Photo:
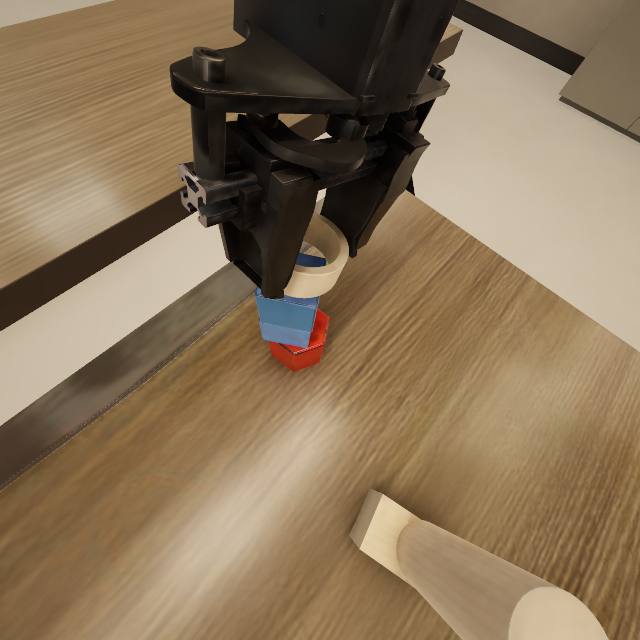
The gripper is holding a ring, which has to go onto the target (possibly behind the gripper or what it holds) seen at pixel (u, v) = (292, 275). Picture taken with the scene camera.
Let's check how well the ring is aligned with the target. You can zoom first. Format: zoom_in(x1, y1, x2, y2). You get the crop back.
zoom_in(220, 220, 360, 360)
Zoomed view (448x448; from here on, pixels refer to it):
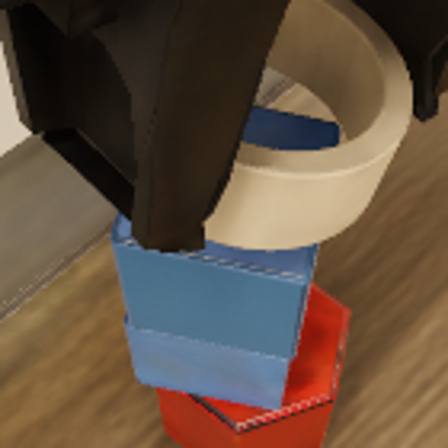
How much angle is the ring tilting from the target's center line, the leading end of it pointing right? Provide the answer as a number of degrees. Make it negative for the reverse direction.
-11
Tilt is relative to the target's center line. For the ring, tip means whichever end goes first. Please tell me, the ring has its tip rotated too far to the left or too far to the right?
Too far to the left.
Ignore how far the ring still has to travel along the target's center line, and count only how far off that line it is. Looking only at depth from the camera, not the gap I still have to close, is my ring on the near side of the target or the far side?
It's on the far side.
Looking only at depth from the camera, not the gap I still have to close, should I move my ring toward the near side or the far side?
Toward the near side.
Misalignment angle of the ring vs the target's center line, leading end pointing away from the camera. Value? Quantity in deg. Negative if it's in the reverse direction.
-9
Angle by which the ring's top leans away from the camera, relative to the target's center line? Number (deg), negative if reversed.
9
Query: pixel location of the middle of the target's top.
[230, 178]
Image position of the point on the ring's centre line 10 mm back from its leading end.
[258, 86]
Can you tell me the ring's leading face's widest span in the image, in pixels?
288
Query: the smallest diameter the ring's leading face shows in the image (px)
199
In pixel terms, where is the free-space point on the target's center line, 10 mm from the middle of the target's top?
[231, 138]
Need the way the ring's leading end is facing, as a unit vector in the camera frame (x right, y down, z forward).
[-0.29, 0.54, 0.79]
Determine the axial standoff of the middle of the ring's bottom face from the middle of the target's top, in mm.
8
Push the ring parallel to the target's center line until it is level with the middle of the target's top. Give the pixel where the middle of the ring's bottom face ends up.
[241, 168]
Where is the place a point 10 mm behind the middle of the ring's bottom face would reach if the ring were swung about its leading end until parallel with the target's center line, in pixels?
[244, 93]
